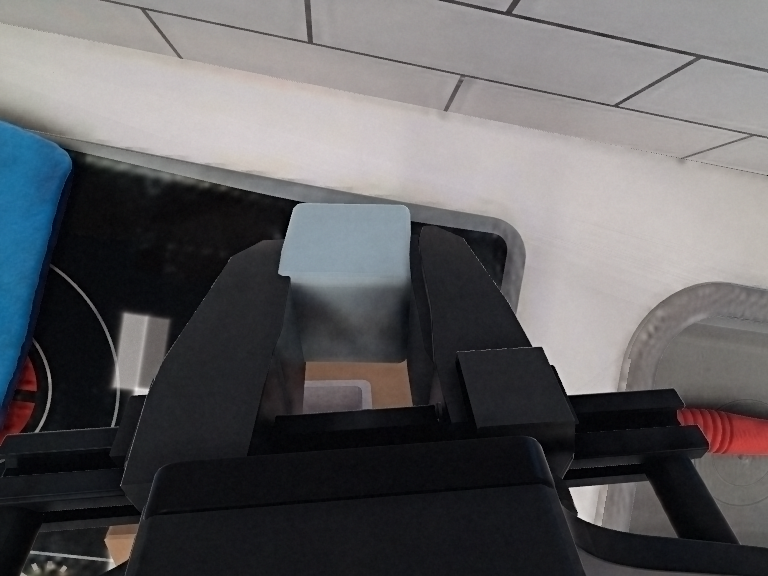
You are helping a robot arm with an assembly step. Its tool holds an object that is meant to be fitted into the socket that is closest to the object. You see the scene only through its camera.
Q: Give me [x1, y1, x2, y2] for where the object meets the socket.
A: [120, 116, 580, 576]
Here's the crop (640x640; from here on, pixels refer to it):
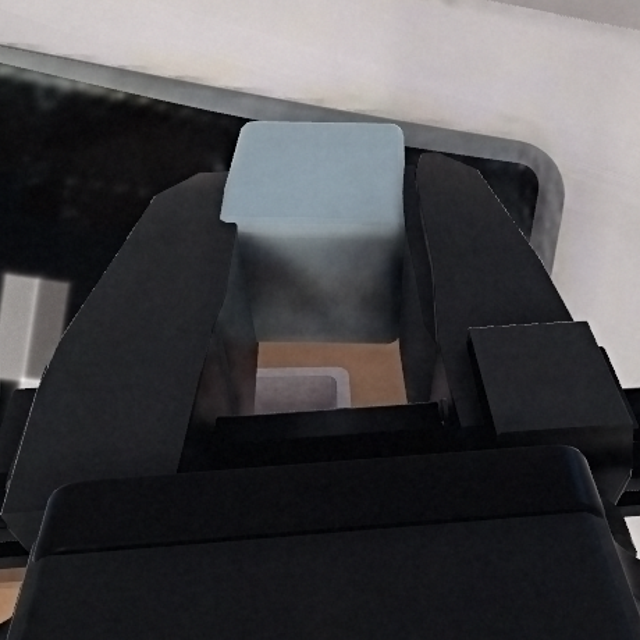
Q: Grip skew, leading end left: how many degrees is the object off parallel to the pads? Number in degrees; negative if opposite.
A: 0
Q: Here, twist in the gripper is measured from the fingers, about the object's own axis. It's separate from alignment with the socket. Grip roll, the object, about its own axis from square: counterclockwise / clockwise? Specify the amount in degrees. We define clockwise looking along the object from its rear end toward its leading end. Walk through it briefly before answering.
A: Across its leading end, its midline runs from (248, 286) to (398, 289)
Square in the fingers, that would run from (247, 292) to (397, 283)
So it's rolled about 6° clockwise
Answer: 6 degrees clockwise
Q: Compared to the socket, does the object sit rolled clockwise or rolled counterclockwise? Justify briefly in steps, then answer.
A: Across its leading end, its midline runs from (248, 286) to (398, 289)
Matched to the socket, that would run from (247, 291) to (397, 283)
So it's rolled about 5° clockwise
Answer: Clockwise
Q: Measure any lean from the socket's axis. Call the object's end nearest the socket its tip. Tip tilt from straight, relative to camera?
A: 12° away from the camera.
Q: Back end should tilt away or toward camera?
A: away
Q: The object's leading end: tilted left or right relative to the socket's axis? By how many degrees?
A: 4 degrees right
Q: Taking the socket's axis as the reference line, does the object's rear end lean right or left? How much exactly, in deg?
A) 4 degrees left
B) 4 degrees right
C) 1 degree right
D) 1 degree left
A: A
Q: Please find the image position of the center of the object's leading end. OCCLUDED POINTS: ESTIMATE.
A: (323, 287)
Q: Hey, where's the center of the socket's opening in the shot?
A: (263, 429)
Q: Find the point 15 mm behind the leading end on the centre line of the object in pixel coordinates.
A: (319, 218)
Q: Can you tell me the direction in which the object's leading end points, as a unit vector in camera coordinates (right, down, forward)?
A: [0.00, 0.72, 0.69]
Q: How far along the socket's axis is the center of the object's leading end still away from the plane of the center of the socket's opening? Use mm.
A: 31.4 mm
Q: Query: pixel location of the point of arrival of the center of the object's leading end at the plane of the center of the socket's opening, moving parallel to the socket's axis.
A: (321, 425)
